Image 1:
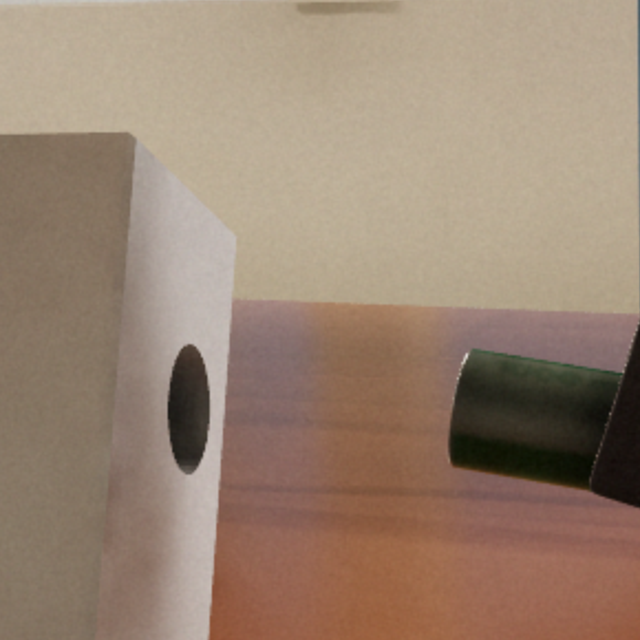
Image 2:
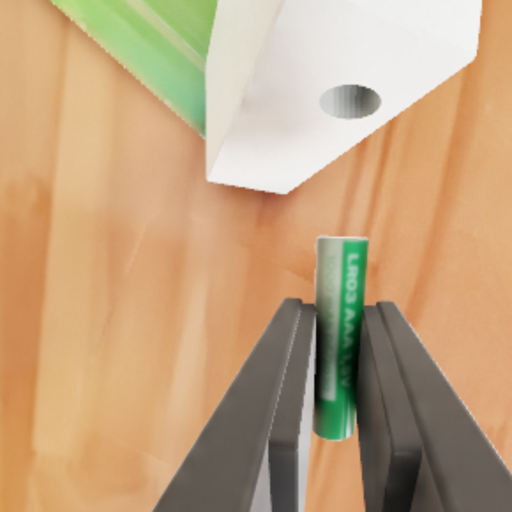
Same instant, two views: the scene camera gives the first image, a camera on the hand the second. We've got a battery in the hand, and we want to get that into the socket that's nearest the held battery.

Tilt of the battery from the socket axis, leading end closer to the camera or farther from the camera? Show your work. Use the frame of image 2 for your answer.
If it were straight, the battery would be seen about 81° from end-on
It's seen about 91° from end-on
Its back end leans 91 - 81 = 10° farther from the camera, so its leading end points closer to the camera
Answer: Closer
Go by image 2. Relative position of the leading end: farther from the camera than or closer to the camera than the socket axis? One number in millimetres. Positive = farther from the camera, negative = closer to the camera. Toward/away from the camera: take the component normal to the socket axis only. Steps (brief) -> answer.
Image 2: leading end at (342, 237), socket at (349, 103)
Image 1: leading end at (458, 407), socket at (189, 409)
Let g be the gap along the axis, d the offset away from image 2's camera, and s the offset to the right in image 2
s ≈ 0.0 mm
In image 2 it looks 21.3 mm out along the axis: 0.89 g + 0.46 d = 21.3
In image 1 it looks -0.4 mm across the axis (down is positive): 0.95 d - 0.31 s = -0.4
Solving: g = 24.2 mm, d = -0.4 mm
Answer: -0.4
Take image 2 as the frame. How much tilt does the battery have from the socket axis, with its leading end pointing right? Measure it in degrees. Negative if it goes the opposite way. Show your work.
Leading end at (342, 237)
30 mm back along its center line: (335, 377)
If it were straight, that would be at (334, 385)
The difference has a component of 0.7 px right
At about 4.64 px/mm, that's 0.7 / 4.64 = 0.2 mm
Its back end leans asin(0.2 / 30) = 0° that way
Answer: 0
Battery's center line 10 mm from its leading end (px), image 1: (573, 426)
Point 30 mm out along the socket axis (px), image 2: (341, 267)
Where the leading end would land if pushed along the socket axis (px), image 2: (349, 102)
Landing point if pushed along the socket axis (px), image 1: (189, 404)
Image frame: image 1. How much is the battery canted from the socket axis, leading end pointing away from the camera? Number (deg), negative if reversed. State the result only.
-3
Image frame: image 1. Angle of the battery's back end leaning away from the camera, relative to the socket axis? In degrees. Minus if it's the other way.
3
